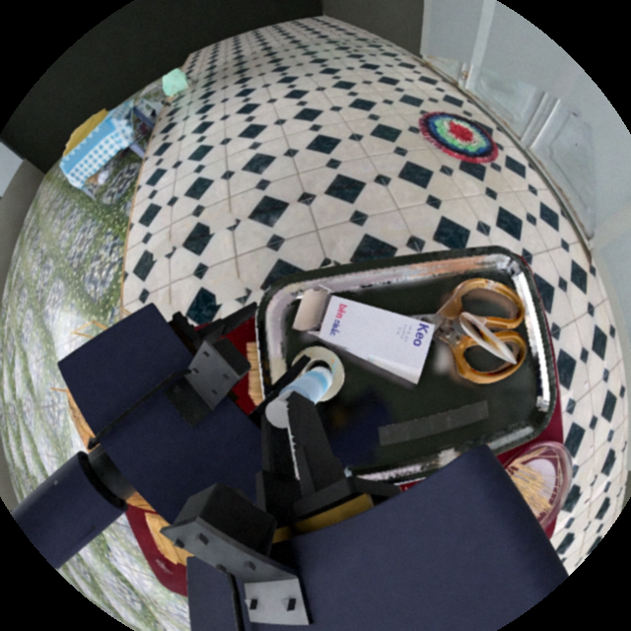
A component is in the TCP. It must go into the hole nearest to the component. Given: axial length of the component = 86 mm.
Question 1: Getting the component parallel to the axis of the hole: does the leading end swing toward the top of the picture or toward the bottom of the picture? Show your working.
Leading end at (320, 378)
50 mm back along its center line: (301, 395)
If it were straight, that would be at (311, 379)
The difference has a component of 16.3 px toward the bottom of the picture
At about 1.49 px/mm, that's 16.3 / 1.49 = 10.9 mm
Its rear end leans asin(10.9 / 50) = 13° that way, so its leading end points toward the top of the picture
=> down
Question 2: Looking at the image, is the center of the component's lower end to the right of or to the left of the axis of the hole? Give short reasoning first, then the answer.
Leading end at (320, 378), hole at (316, 374)
Gap along the axis ≈ 5.5 mm
Pushed straight in, it lands at (321, 378)
Its miss has a component of 4.3 px to the right
Scale that way ≈ 1.13 px/mm
Offset = 4.3 / 1.13 = 3.8 mm
=> right
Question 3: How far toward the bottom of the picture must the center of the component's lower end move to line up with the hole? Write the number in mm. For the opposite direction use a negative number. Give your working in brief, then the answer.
Leading end at (320, 378), hole at (316, 374)
Gap along the axis ≈ 5.5 mm
Pushed straight in, it lands at (321, 378)
Its miss has a component of 4.3 px toward the bottom of the picture
Scale that way ≈ 1.13 px/mm
Offset = 4.3 / 1.13 = 3.8 mm
=> -3.8
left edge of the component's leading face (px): (308, 377)
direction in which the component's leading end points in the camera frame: [0.27, 0.00, 0.96]
